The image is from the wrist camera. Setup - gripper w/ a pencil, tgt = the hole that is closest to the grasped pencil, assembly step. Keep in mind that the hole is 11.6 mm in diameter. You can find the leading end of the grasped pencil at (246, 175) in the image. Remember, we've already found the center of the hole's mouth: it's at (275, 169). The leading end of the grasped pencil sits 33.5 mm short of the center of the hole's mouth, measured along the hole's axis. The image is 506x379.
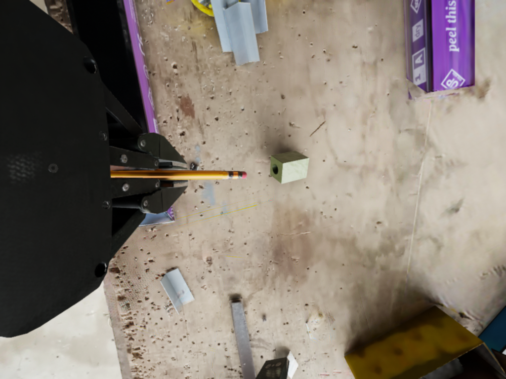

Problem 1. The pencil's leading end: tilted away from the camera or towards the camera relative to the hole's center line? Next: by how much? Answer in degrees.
5° away

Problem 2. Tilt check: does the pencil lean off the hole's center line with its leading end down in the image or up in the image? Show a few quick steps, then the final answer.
Leading end at (246, 175)
50 mm back along its center line: (195, 175)
If it were straight, that would be at (196, 185)
The difference has a component of 10.7 px up in the image
At about 1.12 px/mm, that's 10.7 / 1.12 = 9.6 mm
Its rear end leans asin(9.6 / 50) = 11° that way, so its leading end points down in the image
=> down

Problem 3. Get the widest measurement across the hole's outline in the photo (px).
11

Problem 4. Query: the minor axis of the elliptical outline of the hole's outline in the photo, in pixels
5

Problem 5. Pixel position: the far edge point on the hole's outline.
(272, 169)

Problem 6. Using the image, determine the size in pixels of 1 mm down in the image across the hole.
0.9

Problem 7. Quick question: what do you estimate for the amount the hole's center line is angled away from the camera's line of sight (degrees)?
61

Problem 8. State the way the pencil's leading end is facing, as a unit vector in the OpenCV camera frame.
[0.89, -0.03, 0.46]

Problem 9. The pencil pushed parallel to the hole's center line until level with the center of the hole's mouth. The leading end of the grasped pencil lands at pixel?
(275, 168)
